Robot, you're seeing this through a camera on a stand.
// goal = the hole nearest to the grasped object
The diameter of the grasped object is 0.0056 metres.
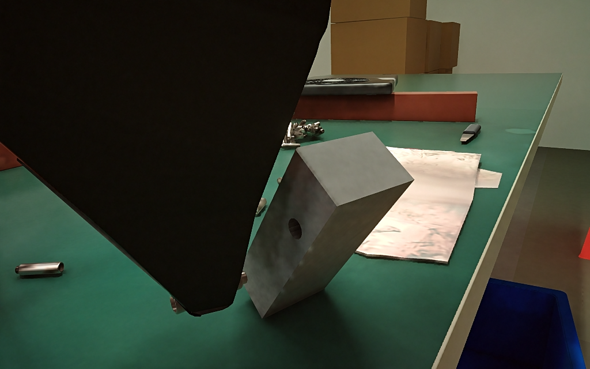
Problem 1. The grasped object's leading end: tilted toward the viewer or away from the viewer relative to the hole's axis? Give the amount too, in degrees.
1.1° toward

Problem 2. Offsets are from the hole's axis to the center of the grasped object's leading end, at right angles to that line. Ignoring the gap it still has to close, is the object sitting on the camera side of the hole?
No

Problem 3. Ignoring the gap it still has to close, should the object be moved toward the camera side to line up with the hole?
Yes
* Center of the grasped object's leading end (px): (244, 276)
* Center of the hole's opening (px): (294, 228)
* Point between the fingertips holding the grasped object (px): (177, 301)
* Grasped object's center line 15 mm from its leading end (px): (195, 295)
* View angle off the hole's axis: 57.4°
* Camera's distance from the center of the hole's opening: 12.4 cm
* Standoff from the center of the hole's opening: 19 mm
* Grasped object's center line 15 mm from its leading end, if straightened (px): (195, 296)
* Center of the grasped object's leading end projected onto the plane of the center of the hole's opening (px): (296, 255)
